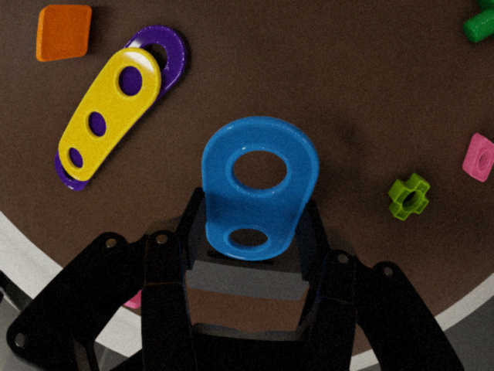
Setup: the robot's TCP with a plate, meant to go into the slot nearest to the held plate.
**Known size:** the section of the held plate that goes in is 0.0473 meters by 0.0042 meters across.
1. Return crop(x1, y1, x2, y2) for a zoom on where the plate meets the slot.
crop(40, 30, 330, 320)
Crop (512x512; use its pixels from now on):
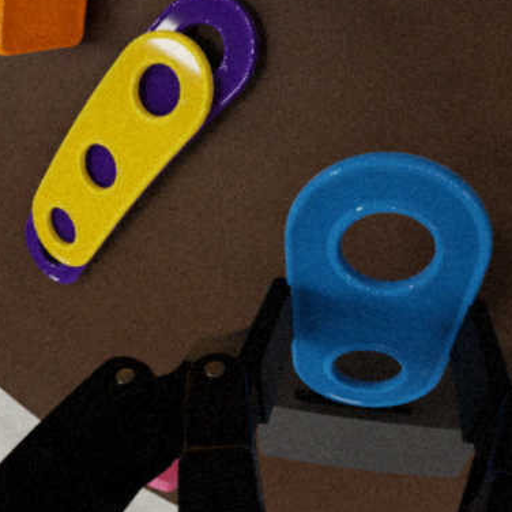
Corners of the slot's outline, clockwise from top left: (295, 387), (412, 403), (412, 415), (292, 399)
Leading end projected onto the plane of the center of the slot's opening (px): (360, 410)
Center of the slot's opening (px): (353, 402)

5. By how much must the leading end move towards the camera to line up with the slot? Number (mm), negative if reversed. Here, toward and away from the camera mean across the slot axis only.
-4

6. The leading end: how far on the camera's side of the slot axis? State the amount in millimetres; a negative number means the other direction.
4

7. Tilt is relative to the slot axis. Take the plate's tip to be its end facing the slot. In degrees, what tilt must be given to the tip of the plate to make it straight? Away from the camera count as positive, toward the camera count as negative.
-11°

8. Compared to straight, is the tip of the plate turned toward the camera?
No
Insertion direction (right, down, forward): [-0.12, 0.84, 0.53]
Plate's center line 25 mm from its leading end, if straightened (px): (369, 358)
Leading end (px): (361, 403)
